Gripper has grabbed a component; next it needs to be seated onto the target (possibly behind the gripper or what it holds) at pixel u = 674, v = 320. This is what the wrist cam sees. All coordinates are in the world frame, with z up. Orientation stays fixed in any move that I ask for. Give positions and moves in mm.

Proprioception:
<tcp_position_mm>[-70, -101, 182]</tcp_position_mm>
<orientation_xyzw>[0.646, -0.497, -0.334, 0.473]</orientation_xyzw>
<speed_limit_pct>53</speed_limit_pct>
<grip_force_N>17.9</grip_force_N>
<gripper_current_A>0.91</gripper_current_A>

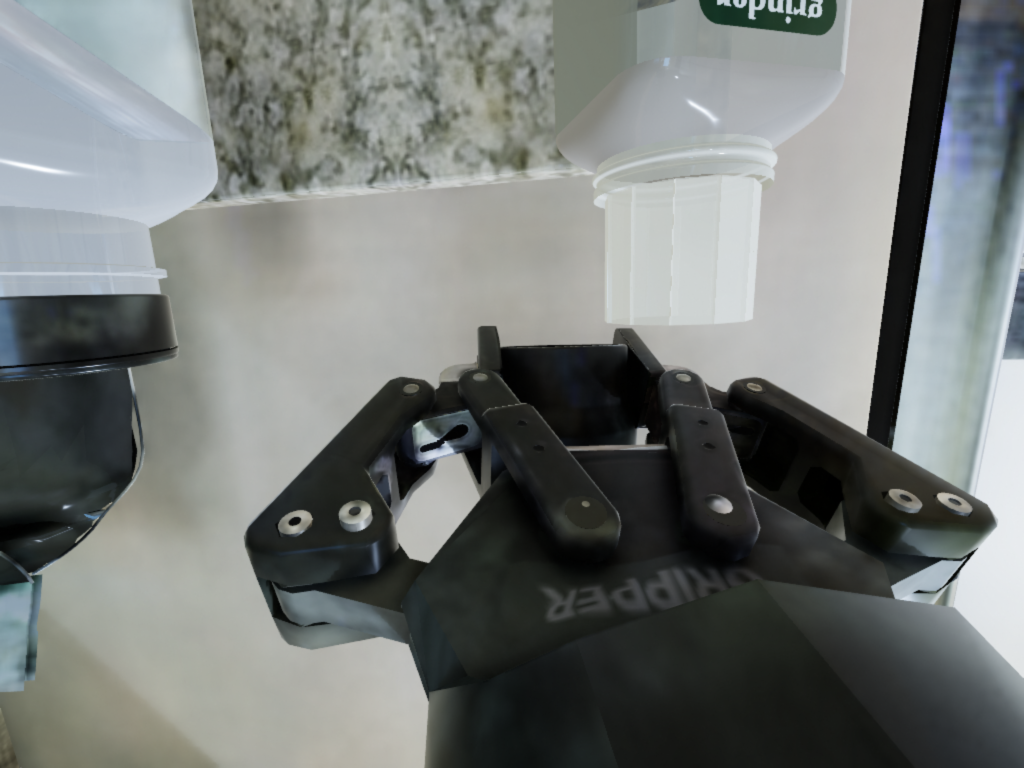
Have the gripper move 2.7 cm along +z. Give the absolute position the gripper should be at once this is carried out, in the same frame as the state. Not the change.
[-70, -101, 209]
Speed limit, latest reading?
53%
